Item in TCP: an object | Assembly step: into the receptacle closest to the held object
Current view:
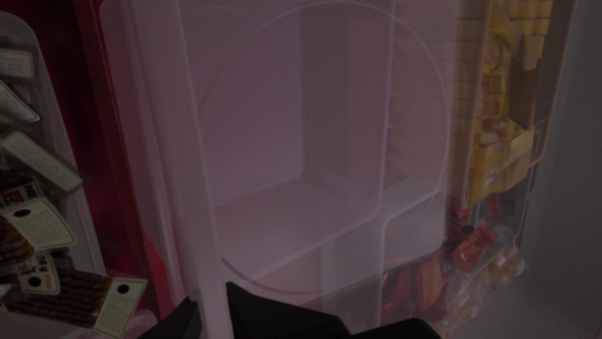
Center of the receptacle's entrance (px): (297, 131)
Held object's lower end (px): (340, 160)
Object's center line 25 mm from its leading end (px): (358, 168)
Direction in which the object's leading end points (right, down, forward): [-0.45, -0.26, 0.85]
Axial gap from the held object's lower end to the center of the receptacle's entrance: 81.9 mm
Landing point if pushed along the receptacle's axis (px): (280, 141)
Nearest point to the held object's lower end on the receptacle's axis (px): (359, 149)
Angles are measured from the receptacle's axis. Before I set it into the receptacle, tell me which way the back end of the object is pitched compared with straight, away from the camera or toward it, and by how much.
Toward the camera by 13.6°
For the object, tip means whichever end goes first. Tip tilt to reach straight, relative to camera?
13.6° toward the camera.
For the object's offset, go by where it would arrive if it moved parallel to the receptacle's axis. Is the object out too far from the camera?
No
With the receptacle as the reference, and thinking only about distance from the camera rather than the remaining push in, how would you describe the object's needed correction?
Further from the camera
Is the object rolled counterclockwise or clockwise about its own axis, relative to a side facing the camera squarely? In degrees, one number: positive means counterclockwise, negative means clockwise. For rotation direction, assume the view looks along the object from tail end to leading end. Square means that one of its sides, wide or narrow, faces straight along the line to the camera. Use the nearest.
30.8
